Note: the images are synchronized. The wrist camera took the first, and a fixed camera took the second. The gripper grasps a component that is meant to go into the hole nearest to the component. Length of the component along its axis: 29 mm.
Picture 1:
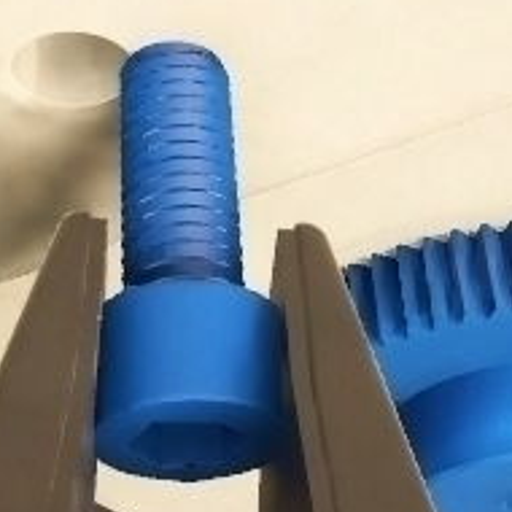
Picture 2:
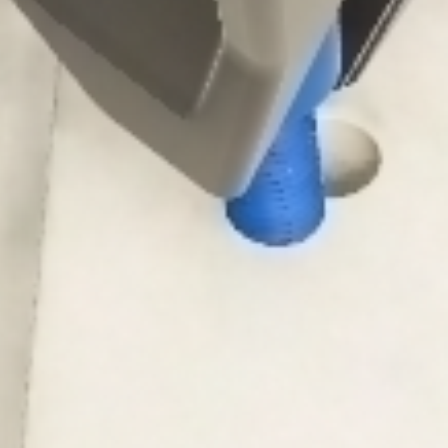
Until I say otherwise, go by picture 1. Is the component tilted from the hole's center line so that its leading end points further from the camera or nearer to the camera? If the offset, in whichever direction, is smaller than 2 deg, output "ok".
ok

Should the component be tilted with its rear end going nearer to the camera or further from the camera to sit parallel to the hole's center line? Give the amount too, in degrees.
Further, 1 deg

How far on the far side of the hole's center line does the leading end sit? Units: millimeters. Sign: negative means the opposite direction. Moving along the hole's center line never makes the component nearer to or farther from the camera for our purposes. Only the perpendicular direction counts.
0.1

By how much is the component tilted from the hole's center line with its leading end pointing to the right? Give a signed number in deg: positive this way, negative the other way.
-1

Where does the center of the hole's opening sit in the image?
[73, 71]

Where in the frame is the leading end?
[174, 75]

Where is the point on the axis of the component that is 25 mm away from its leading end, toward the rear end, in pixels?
[187, 390]

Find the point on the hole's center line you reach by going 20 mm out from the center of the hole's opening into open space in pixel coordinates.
[65, 317]

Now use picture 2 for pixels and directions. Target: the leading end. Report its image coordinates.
[276, 210]

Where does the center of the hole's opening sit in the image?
[328, 156]

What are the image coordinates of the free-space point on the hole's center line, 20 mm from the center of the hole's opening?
[310, 6]

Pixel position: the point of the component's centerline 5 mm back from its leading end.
[271, 178]

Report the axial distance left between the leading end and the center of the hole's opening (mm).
0.3 mm

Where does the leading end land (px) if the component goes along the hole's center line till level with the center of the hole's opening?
[276, 212]

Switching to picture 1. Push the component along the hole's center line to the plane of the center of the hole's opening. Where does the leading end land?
[174, 72]
